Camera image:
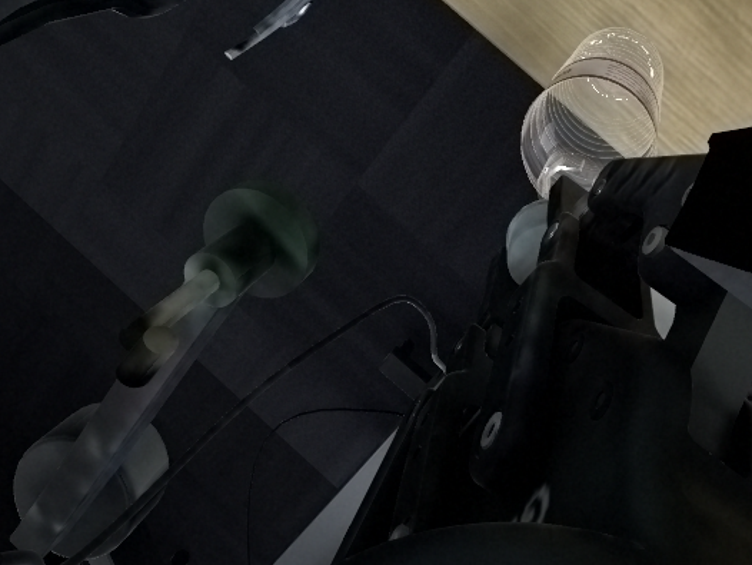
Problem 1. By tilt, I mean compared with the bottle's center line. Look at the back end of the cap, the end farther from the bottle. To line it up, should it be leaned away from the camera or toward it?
Away
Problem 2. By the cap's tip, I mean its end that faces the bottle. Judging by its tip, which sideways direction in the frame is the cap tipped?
Left
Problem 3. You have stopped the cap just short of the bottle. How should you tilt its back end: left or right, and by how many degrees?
Left, 10°
